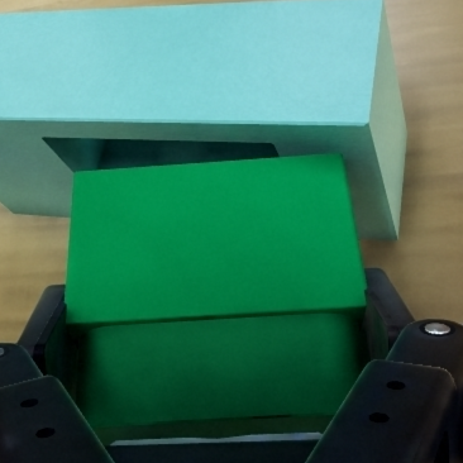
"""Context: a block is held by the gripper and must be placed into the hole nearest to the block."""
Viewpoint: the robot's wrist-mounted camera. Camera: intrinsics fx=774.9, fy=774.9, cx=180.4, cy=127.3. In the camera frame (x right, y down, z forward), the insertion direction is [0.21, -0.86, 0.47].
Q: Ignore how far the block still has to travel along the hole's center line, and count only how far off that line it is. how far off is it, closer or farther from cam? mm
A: closer, 13.2 mm
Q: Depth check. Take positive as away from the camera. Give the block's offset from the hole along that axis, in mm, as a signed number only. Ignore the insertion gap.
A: -13.2
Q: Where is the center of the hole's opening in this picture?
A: (170, 170)
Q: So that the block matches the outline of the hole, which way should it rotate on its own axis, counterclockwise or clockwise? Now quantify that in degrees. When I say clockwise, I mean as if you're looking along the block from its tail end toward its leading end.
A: counterclockwise, 13°
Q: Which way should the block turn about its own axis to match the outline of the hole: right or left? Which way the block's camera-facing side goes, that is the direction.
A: left
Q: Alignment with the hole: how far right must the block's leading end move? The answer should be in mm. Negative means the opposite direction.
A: -11.6
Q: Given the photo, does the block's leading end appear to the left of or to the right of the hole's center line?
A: right
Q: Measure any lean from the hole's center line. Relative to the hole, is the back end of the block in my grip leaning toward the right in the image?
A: Yes
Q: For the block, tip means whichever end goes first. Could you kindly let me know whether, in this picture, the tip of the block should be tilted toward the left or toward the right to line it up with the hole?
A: The tip should be tilted toward the right.
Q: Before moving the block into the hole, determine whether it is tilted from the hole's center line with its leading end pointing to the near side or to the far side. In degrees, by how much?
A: far side, 10°
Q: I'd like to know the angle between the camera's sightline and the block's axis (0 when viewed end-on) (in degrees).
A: 58°
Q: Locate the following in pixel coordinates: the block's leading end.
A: (210, 197)
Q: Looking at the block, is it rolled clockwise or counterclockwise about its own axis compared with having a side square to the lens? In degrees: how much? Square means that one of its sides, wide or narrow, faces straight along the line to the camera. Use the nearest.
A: counterclockwise, 2°
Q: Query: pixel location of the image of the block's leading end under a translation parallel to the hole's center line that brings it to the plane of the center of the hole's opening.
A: (218, 159)
